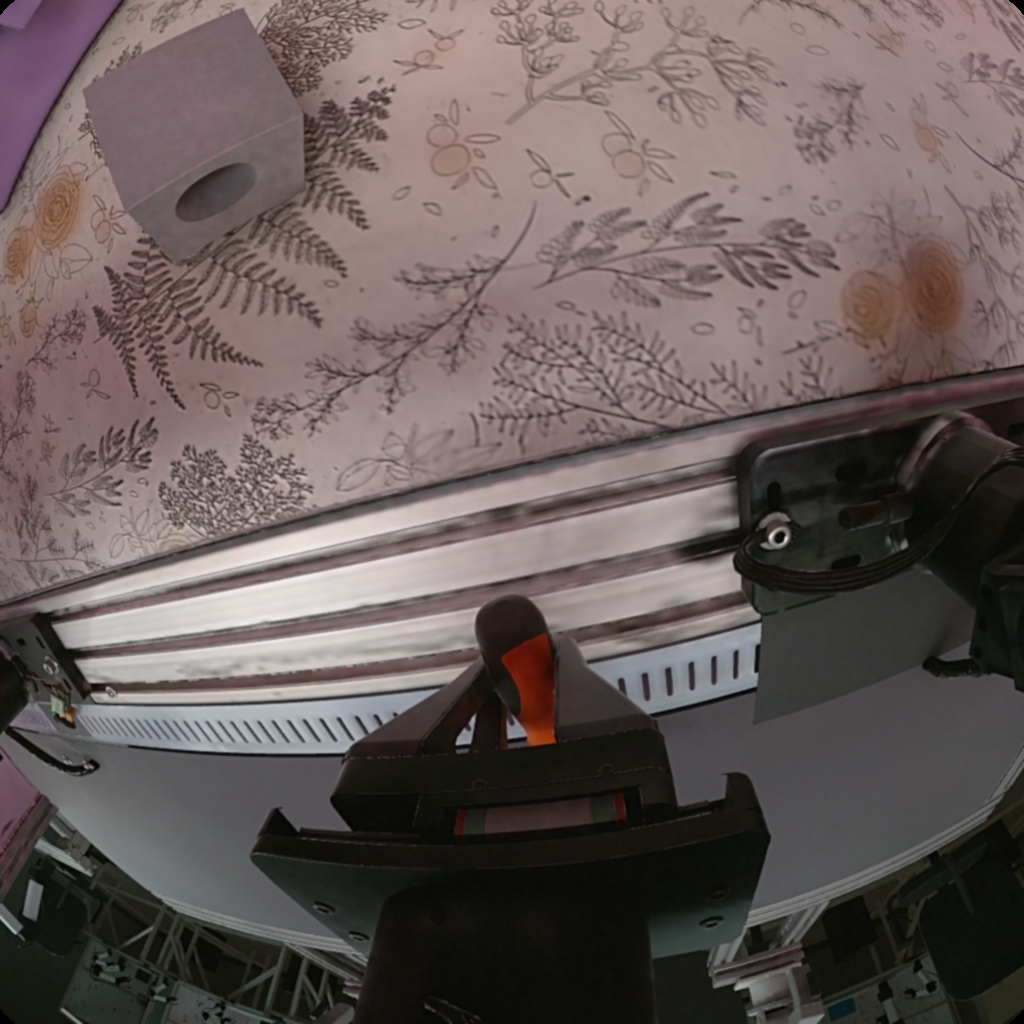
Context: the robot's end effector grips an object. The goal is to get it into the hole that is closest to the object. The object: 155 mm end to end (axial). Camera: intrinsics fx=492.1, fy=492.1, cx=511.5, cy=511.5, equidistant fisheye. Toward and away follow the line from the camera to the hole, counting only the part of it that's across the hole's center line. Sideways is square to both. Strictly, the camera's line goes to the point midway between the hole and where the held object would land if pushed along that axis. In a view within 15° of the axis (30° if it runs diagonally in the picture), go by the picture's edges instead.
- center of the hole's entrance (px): (216, 193)
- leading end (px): (502, 606)
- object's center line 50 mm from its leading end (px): (540, 710)
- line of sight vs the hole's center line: 61°
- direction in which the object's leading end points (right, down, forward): [-0.26, -0.86, -0.44]
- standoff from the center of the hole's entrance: 149 mm
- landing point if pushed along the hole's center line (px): (246, 159)

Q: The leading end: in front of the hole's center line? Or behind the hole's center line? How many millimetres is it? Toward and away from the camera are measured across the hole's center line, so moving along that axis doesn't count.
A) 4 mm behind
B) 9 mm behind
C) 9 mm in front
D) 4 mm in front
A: C

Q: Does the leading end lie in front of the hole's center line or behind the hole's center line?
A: in front

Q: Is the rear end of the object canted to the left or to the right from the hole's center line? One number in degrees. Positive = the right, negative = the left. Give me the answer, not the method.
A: -9

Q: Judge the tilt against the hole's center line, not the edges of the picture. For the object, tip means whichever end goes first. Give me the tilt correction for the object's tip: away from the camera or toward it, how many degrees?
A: Away from the camera, 8°

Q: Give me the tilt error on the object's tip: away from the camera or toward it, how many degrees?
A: Toward the camera, 8°
